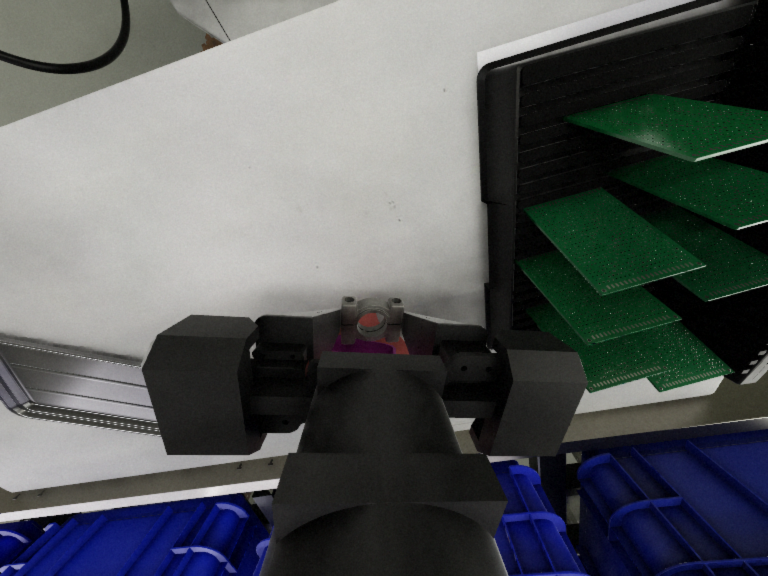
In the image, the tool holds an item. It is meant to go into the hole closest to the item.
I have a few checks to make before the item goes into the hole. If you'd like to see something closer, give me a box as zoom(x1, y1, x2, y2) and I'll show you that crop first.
zoom(310, 260, 430, 380)
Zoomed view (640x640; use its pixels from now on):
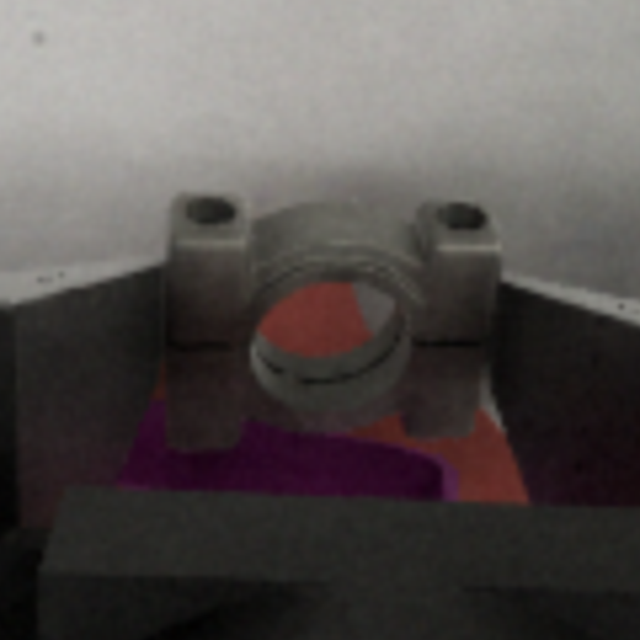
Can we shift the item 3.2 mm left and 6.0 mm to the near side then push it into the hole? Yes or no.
No. Swing the item's tail end 9 degrees right, pivoting on its leading end. Twist it 8 degrees clockwise, as seen from its tail end. Then make that move, and push it straight in.
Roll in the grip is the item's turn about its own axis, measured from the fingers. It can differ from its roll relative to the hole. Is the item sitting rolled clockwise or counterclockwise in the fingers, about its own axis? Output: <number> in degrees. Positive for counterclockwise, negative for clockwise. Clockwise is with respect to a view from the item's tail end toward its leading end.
7
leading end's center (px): (317, 423)
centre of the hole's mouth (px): (283, 467)
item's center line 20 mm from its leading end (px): (326, 320)
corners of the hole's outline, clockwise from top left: (125, 396), (441, 456), (447, 541), (104, 480)
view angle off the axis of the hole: 47 degrees
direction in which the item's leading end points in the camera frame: [-0.10, 0.88, 0.46]
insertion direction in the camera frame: [-0.26, 0.85, 0.46]
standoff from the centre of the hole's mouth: 5.3 mm
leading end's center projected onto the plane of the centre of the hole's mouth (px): (309, 448)
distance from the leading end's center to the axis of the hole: 6.8 mm
